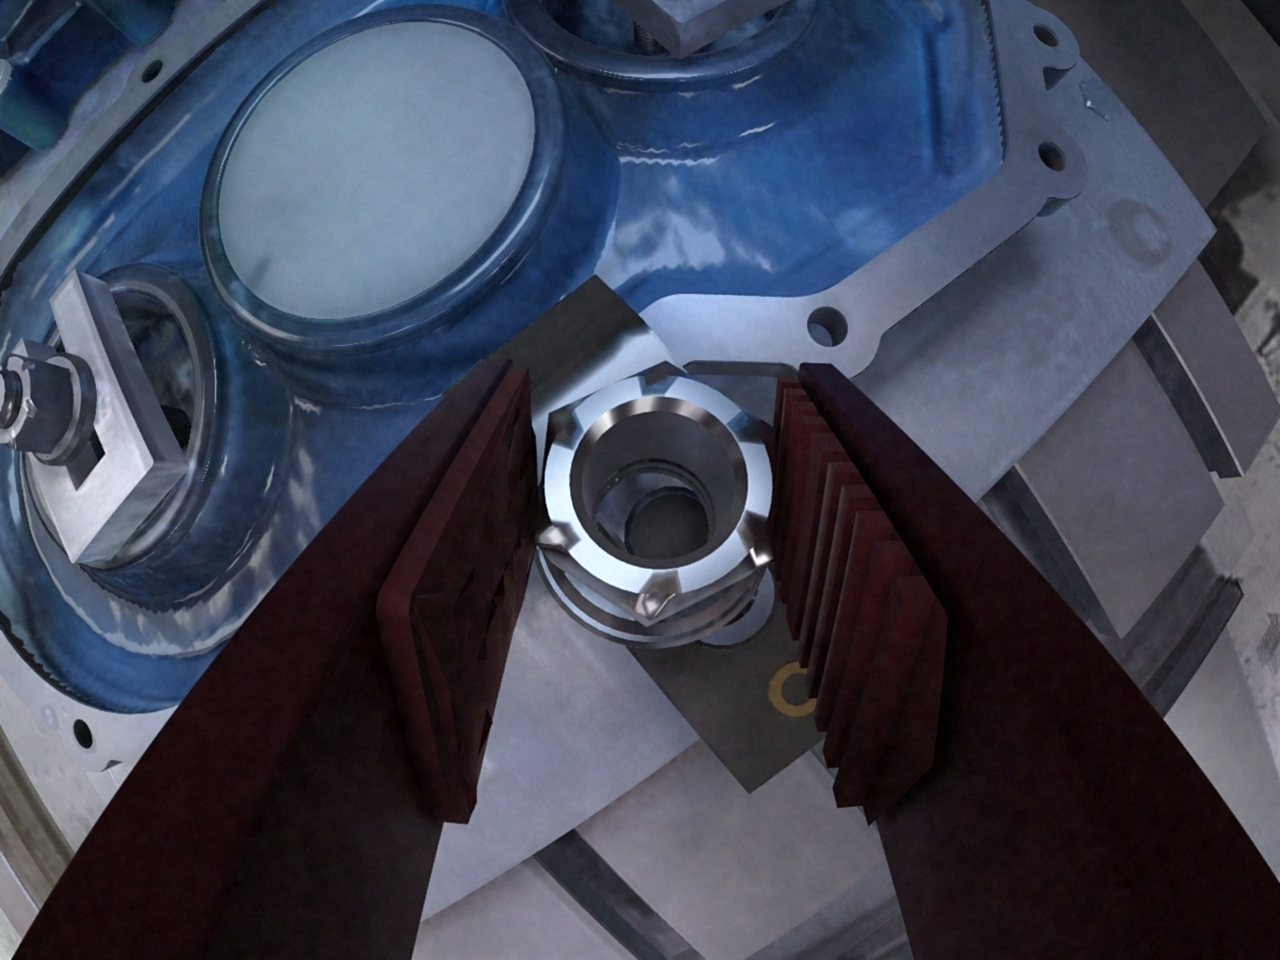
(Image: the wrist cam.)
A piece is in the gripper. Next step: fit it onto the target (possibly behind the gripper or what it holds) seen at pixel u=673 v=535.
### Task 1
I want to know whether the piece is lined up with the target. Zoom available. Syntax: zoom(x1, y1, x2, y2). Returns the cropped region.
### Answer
zoom(470, 320, 820, 670)
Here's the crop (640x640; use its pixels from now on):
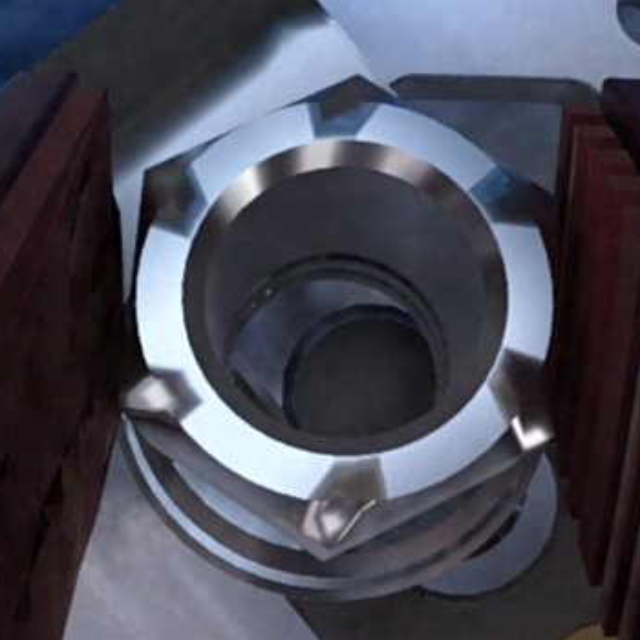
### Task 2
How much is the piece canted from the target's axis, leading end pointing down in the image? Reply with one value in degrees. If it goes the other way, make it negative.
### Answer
12
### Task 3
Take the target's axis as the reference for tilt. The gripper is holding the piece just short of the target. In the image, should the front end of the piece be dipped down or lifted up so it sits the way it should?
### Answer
up
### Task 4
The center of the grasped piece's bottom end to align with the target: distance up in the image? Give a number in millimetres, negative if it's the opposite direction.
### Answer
-1.3
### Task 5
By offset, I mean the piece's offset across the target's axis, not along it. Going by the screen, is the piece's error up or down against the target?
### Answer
The error is up on the screen.
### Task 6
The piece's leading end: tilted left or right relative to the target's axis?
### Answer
left
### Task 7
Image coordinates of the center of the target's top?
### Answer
(372, 394)
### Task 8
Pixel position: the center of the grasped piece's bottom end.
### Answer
(332, 380)
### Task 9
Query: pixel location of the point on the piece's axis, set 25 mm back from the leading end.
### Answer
(345, 292)
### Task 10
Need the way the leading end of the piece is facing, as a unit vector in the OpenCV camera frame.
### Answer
[-0.01, 0.26, 0.97]
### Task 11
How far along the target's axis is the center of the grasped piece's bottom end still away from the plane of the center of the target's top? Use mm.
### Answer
Unclear when looking along the axis: about 7 to 18 mm. A look from the side would settle it.
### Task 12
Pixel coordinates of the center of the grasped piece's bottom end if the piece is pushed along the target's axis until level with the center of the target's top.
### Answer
(333, 378)
